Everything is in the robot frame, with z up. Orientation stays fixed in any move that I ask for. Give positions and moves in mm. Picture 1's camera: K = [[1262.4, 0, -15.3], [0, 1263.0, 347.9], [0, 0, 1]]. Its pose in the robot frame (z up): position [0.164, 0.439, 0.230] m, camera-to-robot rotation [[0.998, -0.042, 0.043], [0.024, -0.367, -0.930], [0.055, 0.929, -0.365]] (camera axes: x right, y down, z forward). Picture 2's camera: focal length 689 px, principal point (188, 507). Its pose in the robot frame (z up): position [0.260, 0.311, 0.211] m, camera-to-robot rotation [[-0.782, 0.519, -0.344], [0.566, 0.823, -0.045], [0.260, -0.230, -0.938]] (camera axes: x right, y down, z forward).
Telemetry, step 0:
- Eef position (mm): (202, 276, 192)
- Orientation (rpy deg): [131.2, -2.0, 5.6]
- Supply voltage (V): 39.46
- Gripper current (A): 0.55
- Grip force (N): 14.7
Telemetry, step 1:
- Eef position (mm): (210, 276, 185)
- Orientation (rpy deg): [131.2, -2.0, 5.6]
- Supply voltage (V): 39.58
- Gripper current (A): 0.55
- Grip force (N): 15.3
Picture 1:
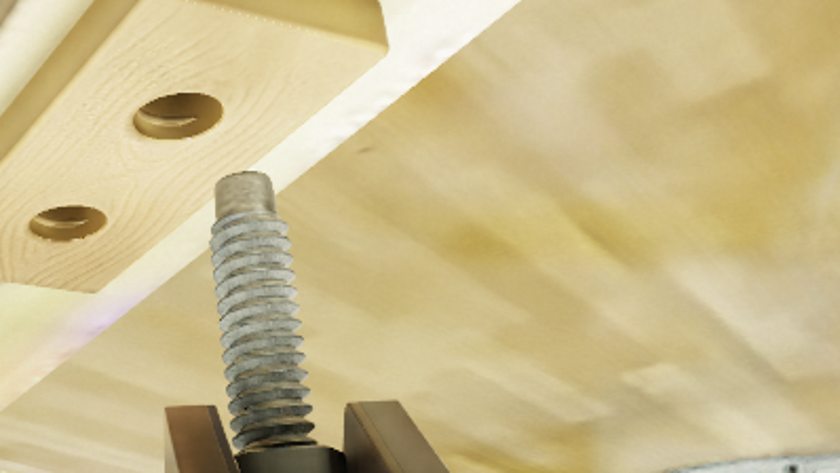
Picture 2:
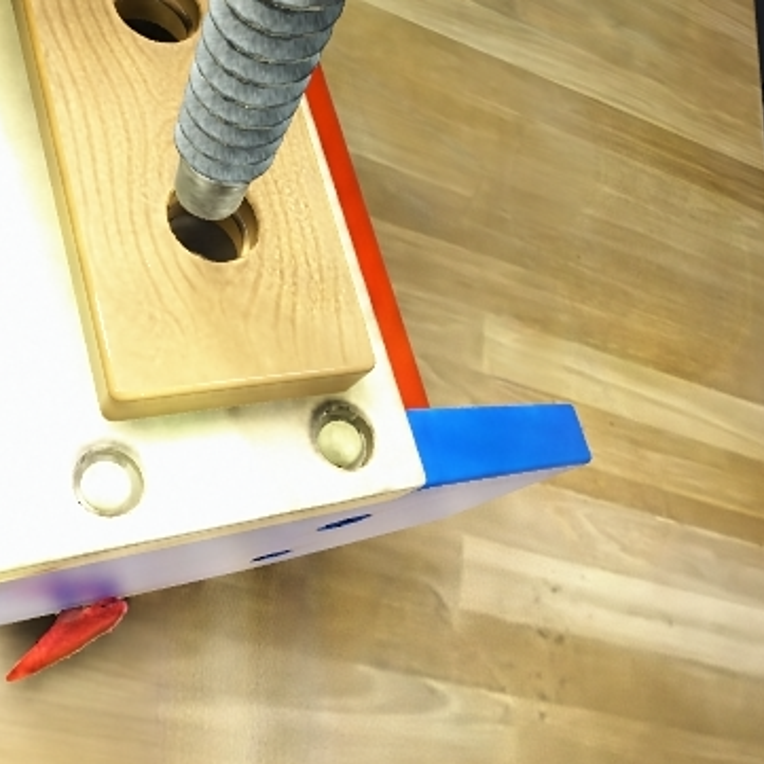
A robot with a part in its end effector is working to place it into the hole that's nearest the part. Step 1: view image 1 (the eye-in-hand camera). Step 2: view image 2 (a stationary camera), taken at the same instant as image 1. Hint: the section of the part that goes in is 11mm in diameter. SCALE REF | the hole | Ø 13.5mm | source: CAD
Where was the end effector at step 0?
(202, 276, 192)
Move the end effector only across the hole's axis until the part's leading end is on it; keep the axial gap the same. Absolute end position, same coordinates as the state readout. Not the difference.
(202, 274, 185)
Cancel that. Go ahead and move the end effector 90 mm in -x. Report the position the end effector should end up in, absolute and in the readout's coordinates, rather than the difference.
(120, 276, 185)
